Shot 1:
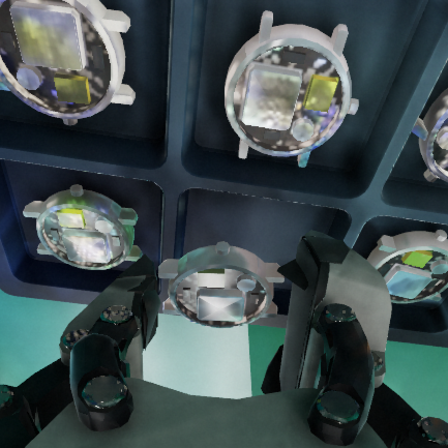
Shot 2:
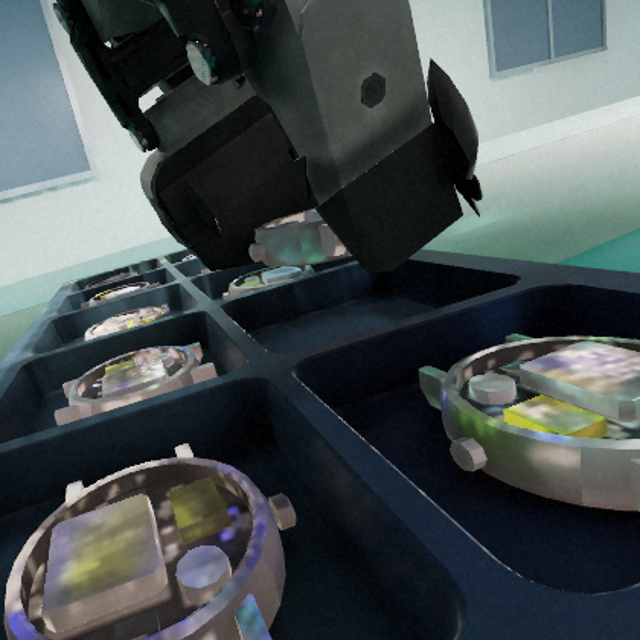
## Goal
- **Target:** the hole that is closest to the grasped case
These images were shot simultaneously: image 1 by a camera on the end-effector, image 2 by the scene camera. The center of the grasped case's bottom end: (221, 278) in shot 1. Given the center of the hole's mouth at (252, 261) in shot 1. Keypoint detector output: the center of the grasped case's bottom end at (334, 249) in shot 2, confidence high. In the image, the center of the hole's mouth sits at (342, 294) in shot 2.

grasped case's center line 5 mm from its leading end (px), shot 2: (330, 230)
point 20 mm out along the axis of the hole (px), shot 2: (330, 226)
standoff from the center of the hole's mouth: 16.0 mm
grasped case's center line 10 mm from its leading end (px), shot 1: (220, 299)

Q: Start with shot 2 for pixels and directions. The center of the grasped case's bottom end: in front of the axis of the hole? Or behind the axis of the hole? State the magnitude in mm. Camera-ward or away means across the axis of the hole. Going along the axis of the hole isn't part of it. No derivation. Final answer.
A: 13.7 mm in front

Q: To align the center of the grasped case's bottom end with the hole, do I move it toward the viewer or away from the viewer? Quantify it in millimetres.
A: 13.7 mm away
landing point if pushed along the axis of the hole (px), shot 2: (344, 308)
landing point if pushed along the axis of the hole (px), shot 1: (223, 247)
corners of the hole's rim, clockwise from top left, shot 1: (180, 185), (355, 212), (306, 317), (171, 300)

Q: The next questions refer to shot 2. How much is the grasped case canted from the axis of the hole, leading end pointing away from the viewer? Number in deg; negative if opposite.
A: -1
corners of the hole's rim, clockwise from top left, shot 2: (216, 305), (383, 255), (533, 278), (275, 358)
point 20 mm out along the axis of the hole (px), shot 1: (252, 300)
